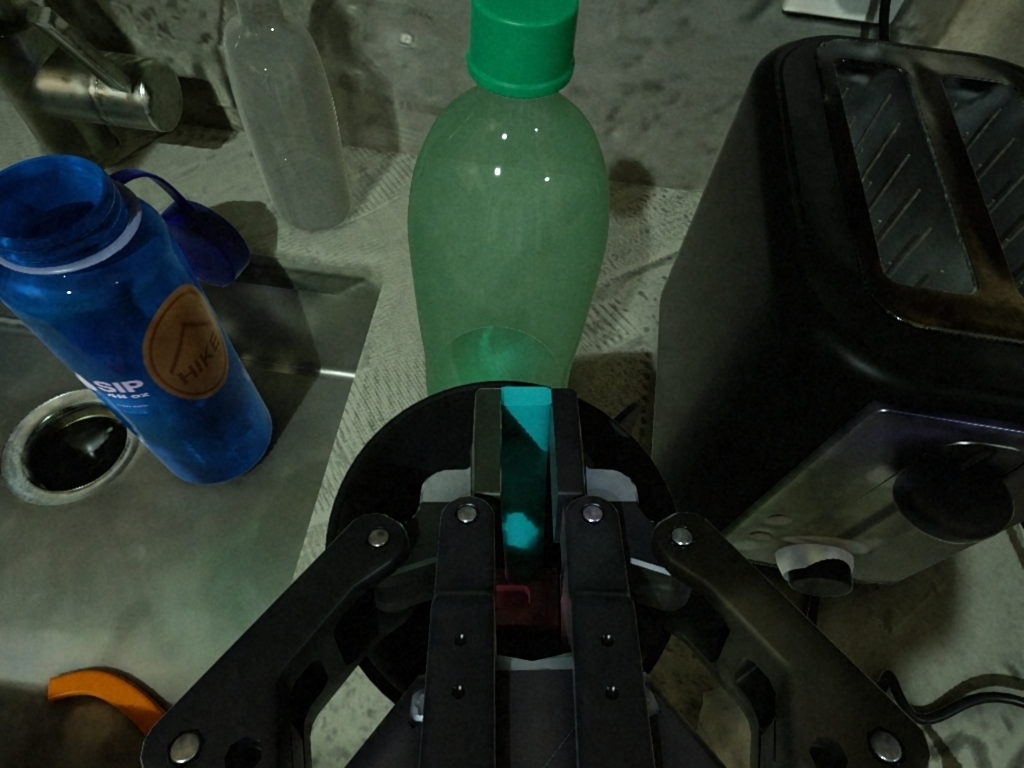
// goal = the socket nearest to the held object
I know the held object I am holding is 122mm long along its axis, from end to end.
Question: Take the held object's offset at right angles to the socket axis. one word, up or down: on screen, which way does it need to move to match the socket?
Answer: down

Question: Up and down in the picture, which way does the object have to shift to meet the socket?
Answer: Down

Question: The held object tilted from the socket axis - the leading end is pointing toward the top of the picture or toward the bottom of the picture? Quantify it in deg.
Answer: down, 7 deg

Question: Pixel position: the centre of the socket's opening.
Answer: (510, 596)

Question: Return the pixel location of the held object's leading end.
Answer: (524, 573)

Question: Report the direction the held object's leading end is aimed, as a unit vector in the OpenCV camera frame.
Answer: [0.01, 0.63, 0.78]

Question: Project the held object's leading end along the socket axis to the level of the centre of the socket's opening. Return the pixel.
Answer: (520, 589)

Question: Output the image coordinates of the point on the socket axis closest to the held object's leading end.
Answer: (513, 580)
